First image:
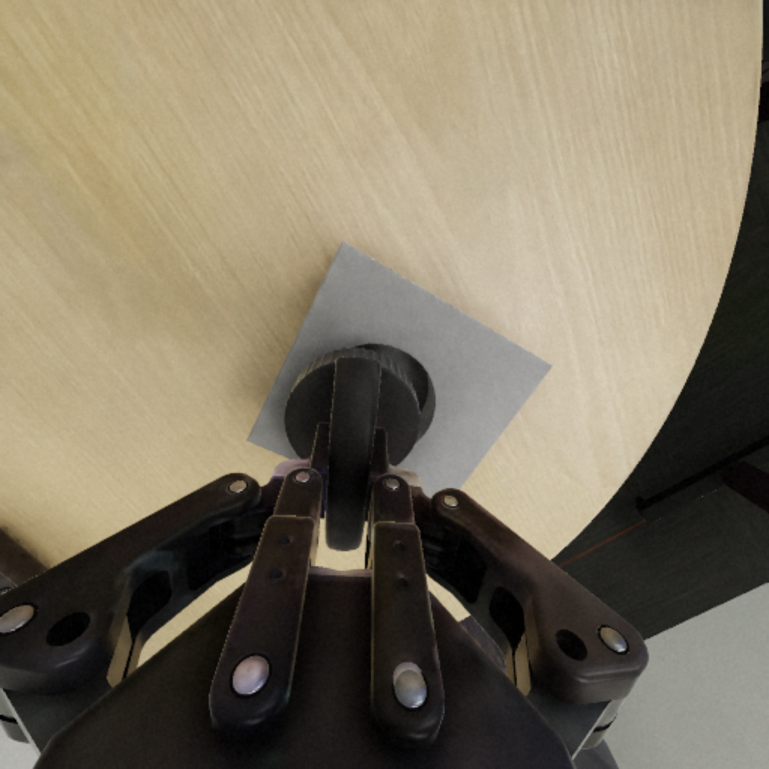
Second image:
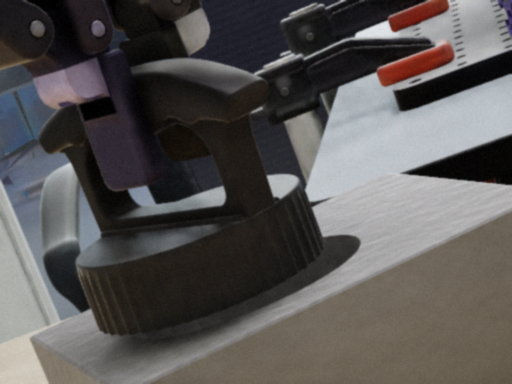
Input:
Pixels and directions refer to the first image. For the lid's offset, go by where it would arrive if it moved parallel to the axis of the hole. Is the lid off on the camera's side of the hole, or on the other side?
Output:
the camera's side
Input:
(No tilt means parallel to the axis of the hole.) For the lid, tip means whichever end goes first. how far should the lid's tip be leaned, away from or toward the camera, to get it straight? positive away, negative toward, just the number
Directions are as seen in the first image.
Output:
+2°
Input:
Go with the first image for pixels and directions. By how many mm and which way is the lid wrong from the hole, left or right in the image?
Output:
11 mm left
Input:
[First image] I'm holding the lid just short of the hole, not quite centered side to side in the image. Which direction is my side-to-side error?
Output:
Leftward.
